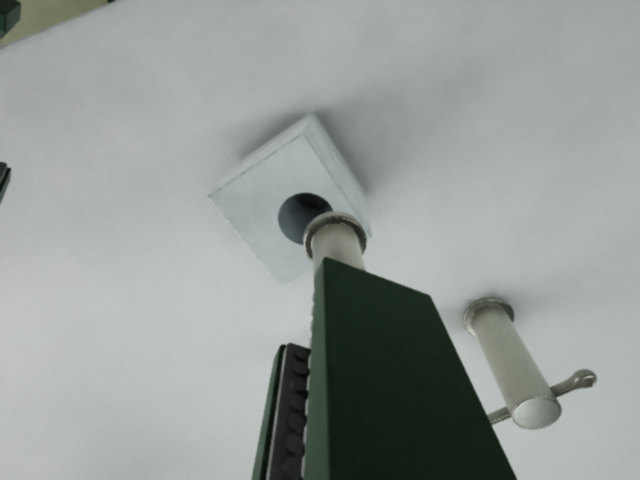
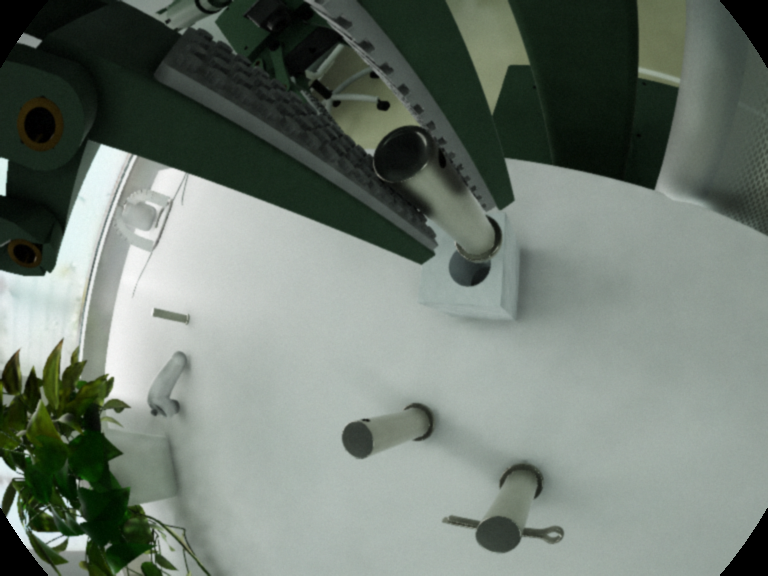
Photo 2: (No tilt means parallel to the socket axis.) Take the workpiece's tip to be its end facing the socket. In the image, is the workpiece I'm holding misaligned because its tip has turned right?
No
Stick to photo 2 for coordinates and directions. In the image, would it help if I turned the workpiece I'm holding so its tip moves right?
Yes
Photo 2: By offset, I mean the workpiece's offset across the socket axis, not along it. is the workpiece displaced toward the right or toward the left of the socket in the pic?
toward the right
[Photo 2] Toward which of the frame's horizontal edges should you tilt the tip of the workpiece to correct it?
Toward the bottom edge
